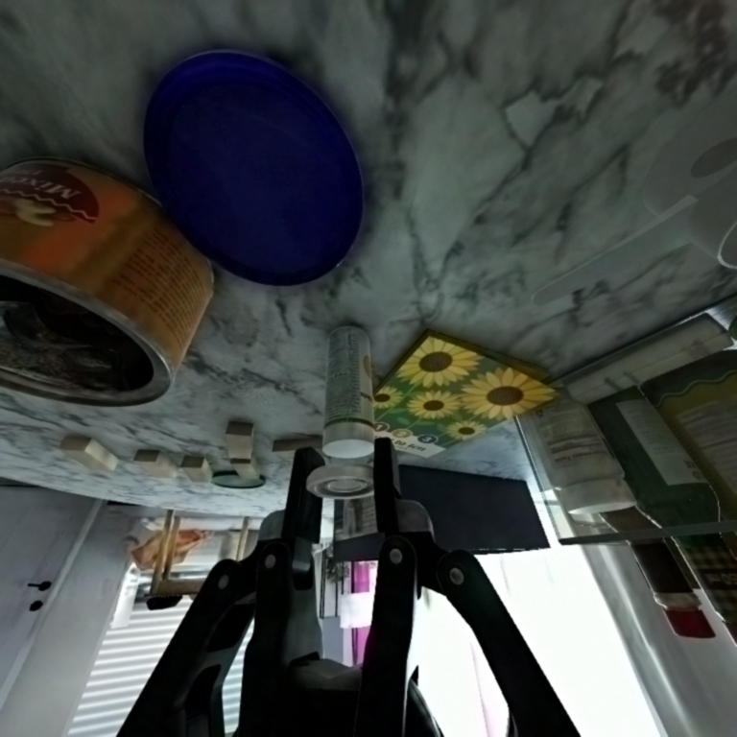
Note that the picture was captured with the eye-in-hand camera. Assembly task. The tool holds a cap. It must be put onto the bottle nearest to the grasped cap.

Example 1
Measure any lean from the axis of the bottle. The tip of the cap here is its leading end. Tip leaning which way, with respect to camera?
Away from the camera.

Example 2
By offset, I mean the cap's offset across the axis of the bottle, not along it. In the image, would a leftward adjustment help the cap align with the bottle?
No

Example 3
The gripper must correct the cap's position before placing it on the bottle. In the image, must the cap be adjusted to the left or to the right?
To the right

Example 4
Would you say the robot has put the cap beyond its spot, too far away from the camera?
No

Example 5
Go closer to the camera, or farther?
Farther.

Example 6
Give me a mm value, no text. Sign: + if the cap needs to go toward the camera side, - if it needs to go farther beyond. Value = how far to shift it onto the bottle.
-17.8
